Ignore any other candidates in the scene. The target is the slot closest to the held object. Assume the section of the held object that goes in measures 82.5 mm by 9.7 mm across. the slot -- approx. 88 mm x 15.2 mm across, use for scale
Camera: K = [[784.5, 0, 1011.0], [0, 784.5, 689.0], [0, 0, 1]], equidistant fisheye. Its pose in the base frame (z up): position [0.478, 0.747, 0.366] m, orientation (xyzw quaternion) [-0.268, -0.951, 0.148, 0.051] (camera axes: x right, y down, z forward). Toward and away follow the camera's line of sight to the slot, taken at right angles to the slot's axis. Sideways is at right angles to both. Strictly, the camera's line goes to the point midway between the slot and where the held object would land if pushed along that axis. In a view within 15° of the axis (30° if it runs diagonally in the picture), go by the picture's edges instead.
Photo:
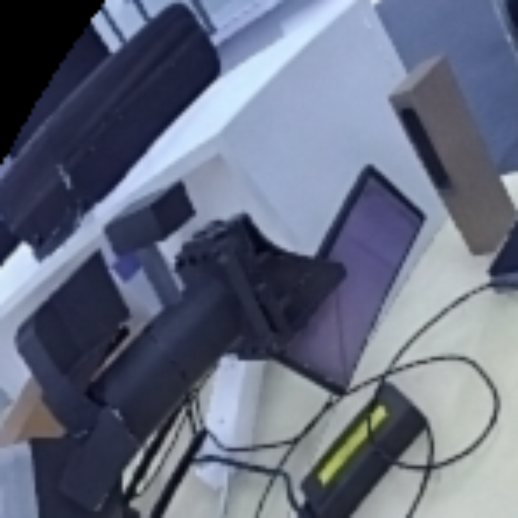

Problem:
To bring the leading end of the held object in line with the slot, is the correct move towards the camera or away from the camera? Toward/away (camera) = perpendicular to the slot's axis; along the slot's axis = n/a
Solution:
Towards

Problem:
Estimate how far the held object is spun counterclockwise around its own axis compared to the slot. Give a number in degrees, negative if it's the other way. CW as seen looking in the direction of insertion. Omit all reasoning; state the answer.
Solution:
+1.7

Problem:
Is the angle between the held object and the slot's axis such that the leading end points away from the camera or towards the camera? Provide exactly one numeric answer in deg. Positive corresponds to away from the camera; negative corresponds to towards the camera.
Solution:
-16.4

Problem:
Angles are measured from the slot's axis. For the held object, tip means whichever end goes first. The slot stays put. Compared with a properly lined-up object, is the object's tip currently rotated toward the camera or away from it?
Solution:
The tip is rotated 16.4° toward the camera.

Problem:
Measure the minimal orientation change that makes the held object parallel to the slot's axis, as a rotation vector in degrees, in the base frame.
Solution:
[12, -8, 11]

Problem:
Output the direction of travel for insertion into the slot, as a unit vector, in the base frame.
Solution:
[-0.56, -0.83, 0.00]

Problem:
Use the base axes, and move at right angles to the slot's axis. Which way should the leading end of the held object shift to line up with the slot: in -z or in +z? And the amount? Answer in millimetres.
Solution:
Unclear from this view: probably between 6.0 mm +z and 20.0 mm +z. A closer look or another angle would help.
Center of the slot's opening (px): (426, 149)
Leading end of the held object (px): (397, 190)
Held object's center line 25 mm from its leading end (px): (383, 216)
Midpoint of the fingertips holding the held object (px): (339, 269)
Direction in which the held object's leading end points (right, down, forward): [0.23, -0.97, 0.06]
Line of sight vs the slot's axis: 46.6°
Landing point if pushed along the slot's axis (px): (419, 162)
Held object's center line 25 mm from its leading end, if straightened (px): (382, 210)
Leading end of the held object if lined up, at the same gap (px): (405, 177)
